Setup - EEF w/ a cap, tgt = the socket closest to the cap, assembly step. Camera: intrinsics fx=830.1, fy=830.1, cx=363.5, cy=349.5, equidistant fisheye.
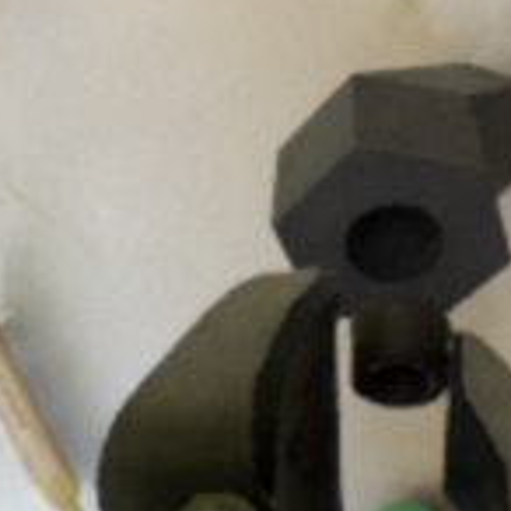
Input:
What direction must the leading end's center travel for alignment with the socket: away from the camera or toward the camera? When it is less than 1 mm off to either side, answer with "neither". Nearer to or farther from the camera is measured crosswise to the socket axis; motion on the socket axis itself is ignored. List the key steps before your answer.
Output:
Leading end at (400, 327), socket at (395, 245)
Gap along the axis ≈ 14.8 mm
Pushed straight in, it lands at (394, 268)
Its miss has a component of 22.6 px away from the camera
Scale that way ≈ 4.51 px/mm
Offset = 22.6 / 4.51 = 5.0 mm
Final answer: Toward

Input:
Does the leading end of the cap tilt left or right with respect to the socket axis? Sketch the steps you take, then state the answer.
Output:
Leading end at (400, 327)
10 mm back along its center line: (398, 377)
If it were straight, that would be at (404, 372)
The difference has a component of 5.7 px left
At about 6.55 px/mm, that's 5.7 / 6.55 = 0.9 mm
Its back end leans asin(0.9 / 10) = 5° that way, so its leading end points right
Final answer: Right
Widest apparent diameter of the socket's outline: 100 px
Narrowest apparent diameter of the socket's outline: 78 px
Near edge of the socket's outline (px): (391, 204)
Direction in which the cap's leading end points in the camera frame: [0.05, -0.80, 0.60]
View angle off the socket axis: 38°
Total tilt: 9°
